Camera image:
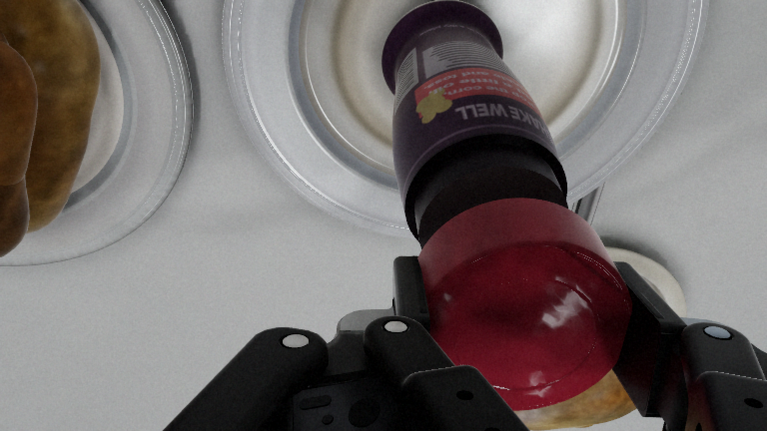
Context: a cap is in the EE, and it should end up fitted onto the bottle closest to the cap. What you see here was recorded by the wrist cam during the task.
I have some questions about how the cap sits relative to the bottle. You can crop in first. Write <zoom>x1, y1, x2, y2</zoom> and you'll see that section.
<zoom>330, 100, 660, 430</zoom>
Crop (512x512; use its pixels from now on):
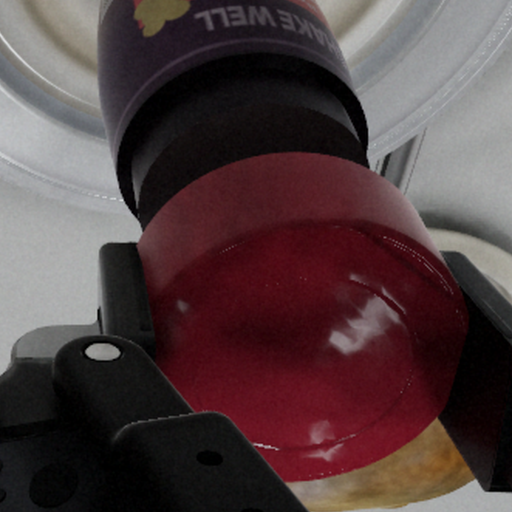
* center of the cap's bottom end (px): (277, 283)
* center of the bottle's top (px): (254, 199)
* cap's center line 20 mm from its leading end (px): (302, 363)
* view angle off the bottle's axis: 42°
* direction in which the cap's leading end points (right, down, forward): [-0.01, -0.50, 0.87]
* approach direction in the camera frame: [-0.07, -0.63, 0.77]
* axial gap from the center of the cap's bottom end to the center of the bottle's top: 20.9 mm
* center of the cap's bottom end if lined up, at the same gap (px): (279, 282)
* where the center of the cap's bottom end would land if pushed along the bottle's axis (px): (252, 201)
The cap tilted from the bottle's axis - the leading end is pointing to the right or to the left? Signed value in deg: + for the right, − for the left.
0
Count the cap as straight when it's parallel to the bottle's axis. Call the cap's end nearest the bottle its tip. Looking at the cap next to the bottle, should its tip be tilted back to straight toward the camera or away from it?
Its tip should be tilted back toward the camera.
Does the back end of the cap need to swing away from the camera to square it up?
Yes
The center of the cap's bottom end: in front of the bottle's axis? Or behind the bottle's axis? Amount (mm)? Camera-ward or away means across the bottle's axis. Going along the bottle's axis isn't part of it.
behind, 0.2 mm
